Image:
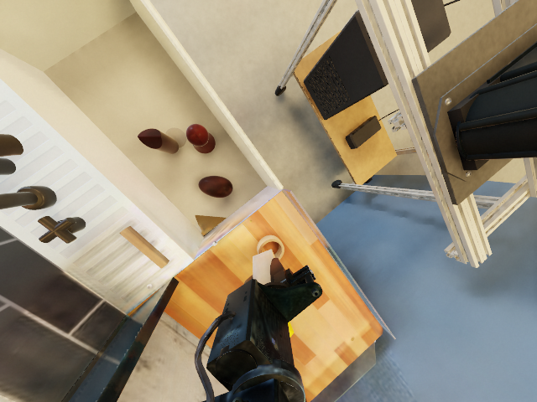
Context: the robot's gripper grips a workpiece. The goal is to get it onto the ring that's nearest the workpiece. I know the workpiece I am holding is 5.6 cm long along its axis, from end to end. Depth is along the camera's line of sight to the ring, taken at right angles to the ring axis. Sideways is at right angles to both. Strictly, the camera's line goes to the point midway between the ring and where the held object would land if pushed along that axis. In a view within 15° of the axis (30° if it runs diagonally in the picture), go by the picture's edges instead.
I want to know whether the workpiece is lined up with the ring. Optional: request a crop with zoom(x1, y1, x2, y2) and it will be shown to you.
zoom(230, 190, 330, 290)
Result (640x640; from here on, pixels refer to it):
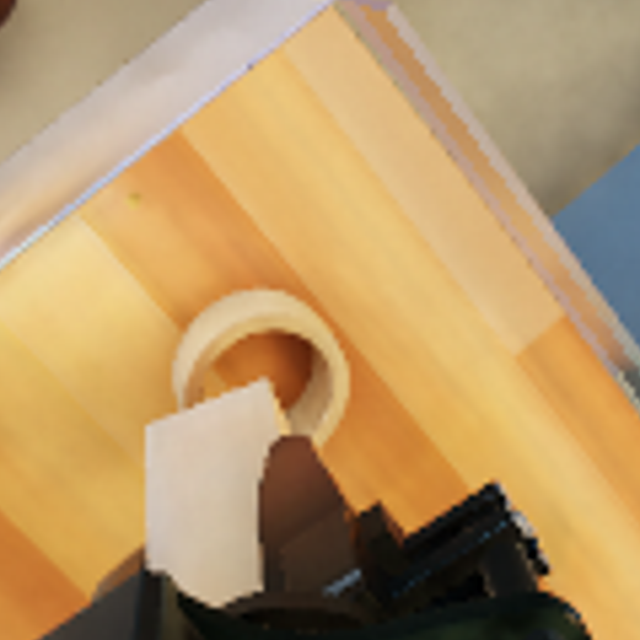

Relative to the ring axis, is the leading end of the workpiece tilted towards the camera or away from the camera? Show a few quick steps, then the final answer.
Leading end at x=230, y=454
30 mm back along its center line: x=244, y=556
If it were straight, that would be at x=262, y=537
The difference has a component of 9.6 px away from the camera
At about 4.6 px/mm, that's 9.6 / 4.6 = 2.1 mm
Its back end leans asin(2.1 / 30) = 4° that way, so its leading end points towards the camera
Final answer: Towards

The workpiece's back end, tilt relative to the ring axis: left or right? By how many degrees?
9 degrees left

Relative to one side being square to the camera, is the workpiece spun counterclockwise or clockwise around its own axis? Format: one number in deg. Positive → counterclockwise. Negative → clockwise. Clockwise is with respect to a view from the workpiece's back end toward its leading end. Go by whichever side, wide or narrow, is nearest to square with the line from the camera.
14

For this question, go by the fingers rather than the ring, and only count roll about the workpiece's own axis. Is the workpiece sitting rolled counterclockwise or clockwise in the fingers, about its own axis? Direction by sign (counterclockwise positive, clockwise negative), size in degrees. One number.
-15

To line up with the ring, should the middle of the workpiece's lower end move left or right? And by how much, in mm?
13.1 mm right

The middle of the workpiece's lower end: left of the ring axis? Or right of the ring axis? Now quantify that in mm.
13.1 mm left

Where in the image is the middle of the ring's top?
x=267, y=394

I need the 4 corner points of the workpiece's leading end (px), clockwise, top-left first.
x=143, y=424, x=267, y=376, x=312, y=482, x=194, y=529

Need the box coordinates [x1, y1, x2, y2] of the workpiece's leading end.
[143, 376, 312, 529]

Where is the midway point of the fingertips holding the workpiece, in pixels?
x=231, y=524

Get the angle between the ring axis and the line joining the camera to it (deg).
30

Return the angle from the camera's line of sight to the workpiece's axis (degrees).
38

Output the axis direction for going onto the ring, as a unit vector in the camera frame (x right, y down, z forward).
[-0.22, -0.17, 0.96]

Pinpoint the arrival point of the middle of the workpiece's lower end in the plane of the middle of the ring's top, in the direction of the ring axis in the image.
x=217, y=421
